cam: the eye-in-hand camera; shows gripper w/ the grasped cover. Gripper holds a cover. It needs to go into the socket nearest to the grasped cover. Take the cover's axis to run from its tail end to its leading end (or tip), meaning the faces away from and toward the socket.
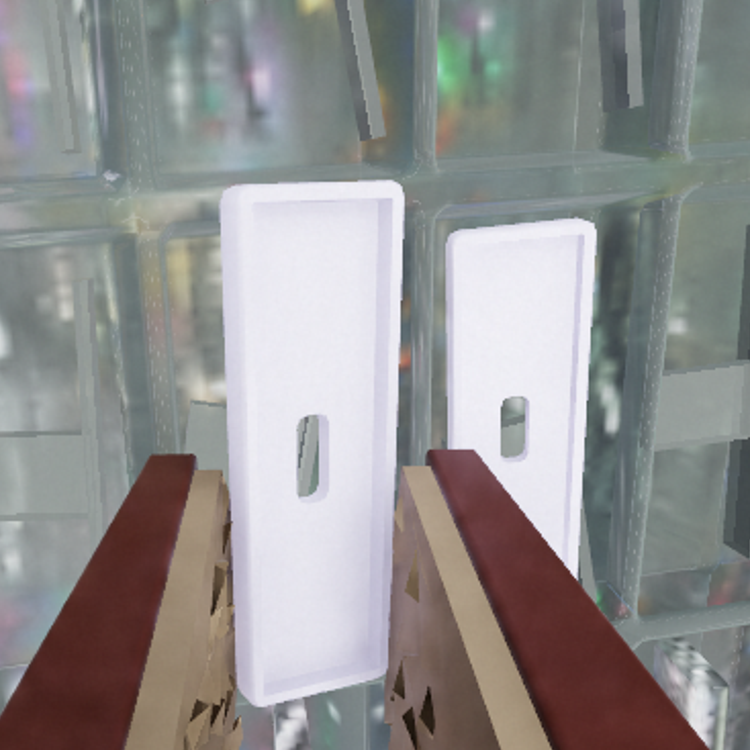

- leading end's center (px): (302, 454)
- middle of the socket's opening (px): (298, 465)
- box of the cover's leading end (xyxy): [216, 182, 380, 692]
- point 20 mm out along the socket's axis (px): (379, 536)
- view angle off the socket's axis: 21.3°
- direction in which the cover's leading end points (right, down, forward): [-0.39, -0.32, 0.86]
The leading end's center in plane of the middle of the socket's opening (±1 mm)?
no
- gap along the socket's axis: 13.2 mm
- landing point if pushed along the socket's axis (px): (259, 419)
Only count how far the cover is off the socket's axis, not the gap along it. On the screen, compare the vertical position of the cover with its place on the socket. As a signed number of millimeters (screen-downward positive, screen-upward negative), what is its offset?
-4.3 mm
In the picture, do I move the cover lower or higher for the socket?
Move it lower in the picture.
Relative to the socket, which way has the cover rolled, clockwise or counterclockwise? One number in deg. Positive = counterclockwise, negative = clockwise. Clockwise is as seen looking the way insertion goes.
-1.4
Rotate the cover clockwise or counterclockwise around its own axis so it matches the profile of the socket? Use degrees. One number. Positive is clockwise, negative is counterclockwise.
-1.4
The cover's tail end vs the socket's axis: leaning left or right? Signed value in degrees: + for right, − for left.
+11.3
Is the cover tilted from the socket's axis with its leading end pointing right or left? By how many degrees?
left, 11.3°
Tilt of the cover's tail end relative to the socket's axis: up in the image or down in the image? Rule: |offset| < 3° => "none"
none
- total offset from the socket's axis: 5.5 mm
